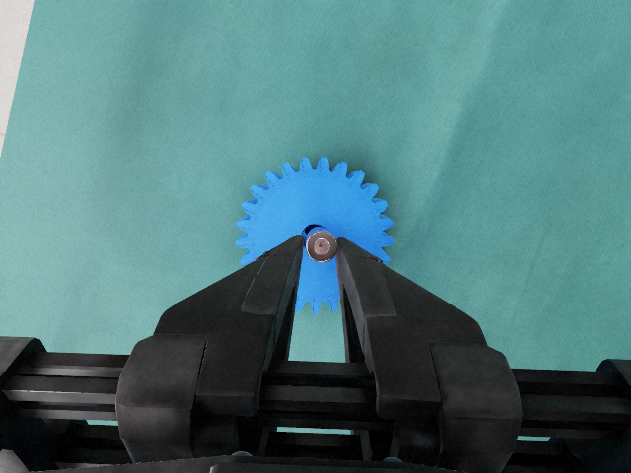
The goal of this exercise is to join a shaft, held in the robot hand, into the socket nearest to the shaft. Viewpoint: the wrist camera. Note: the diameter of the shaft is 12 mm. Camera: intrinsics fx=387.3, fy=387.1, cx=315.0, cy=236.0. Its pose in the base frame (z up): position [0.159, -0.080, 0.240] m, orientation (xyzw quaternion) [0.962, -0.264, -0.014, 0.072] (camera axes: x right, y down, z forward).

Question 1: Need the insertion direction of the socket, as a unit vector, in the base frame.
[0.00, 0.00, -1.00]
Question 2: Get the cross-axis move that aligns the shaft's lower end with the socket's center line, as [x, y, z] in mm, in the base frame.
[-1.5, 0.7, 0.0]
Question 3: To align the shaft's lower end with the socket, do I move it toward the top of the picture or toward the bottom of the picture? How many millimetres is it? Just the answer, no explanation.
down, 0.1 mm
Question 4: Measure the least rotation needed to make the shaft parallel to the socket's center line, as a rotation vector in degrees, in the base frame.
[4, -3, 0]
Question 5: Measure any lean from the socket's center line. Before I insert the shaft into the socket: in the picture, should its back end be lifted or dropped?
Dropped
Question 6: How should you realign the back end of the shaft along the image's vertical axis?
Tilt it down
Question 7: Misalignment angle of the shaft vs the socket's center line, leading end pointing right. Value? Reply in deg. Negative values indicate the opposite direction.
0
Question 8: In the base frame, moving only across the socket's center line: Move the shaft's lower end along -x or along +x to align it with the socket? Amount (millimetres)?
-x, 1.5 mm
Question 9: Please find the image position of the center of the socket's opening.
(315, 237)
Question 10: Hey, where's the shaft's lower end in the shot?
(318, 238)
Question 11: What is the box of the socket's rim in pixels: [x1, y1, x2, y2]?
[301, 224, 328, 250]
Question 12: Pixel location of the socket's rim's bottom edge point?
(315, 251)
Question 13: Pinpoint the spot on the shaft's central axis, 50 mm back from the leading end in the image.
(321, 246)
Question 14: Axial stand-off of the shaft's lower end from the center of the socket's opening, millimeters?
Can't tell exactly when looking along the axis: about 0 to 10 mm. A side view would help.
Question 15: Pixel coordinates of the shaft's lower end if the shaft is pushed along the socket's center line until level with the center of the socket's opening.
(318, 237)
